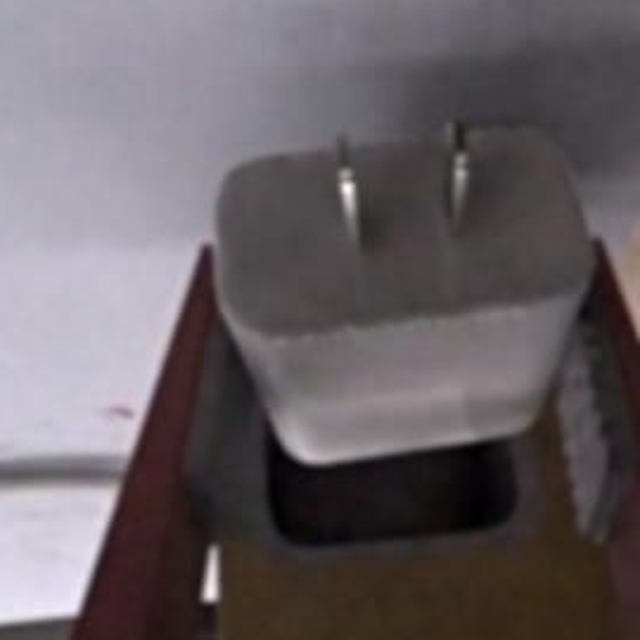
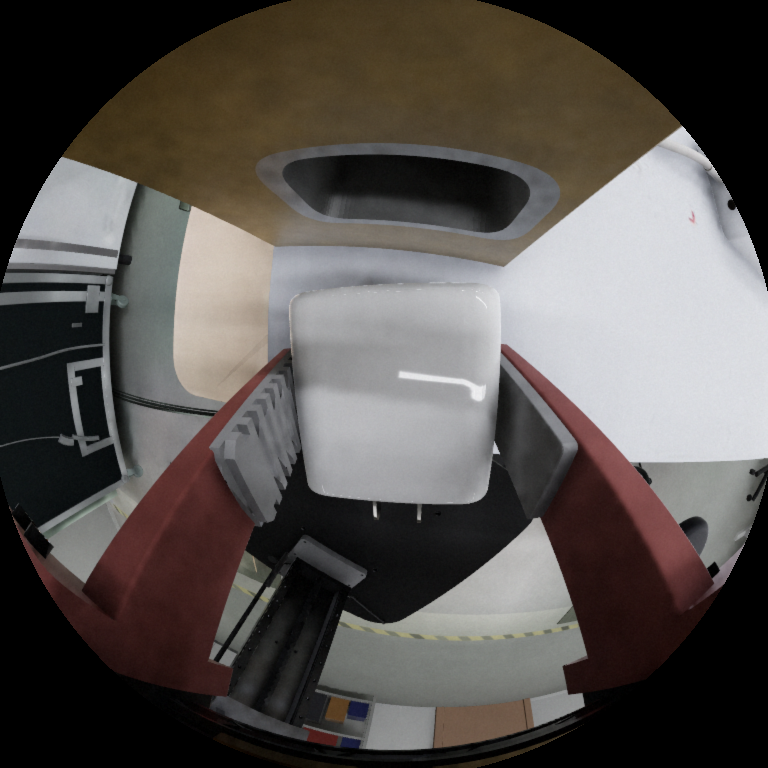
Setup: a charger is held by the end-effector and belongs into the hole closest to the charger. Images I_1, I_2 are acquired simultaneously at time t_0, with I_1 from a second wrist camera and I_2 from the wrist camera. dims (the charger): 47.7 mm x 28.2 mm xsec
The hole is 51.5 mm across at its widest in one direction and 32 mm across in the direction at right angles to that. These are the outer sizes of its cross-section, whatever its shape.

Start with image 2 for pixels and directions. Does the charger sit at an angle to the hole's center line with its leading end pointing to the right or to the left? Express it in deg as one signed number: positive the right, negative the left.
-10
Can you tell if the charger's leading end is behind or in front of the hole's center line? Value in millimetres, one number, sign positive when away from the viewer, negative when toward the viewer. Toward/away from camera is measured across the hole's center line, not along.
8
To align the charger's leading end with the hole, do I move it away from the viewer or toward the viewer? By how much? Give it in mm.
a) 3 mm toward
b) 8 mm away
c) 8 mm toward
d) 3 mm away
c
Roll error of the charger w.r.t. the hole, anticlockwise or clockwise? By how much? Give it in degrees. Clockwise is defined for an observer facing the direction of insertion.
1 degree anticlockwise
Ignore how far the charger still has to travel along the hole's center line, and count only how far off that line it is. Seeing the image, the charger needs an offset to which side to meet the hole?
The left
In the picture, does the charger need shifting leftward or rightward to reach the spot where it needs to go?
It needs shifting leftward.
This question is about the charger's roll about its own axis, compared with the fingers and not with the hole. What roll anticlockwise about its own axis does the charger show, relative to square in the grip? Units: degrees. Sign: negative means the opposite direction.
8
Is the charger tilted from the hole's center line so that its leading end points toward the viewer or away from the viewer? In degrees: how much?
0 degrees
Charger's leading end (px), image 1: [406, 382]
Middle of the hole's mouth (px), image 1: [393, 461]
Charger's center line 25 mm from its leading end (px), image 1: [404, 314]
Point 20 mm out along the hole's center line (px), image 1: [408, 427]
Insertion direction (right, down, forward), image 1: [-0.18, 0.40, 0.90]
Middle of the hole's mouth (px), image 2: [404, 195]
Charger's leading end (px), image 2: [394, 290]
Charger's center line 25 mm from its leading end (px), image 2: [397, 392]
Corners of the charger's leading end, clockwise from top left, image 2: [278, 293], [506, 281], [480, 296], [324, 301]
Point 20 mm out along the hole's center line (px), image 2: [393, 277]
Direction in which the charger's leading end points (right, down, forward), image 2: [-0.03, -0.98, -0.20]
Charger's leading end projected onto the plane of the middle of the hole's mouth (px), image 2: [405, 210]
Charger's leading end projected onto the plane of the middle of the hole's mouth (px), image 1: [390, 423]
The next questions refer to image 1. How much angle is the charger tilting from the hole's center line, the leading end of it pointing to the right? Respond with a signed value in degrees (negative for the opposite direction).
9
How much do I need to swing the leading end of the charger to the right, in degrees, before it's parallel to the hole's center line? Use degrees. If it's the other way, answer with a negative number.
-9
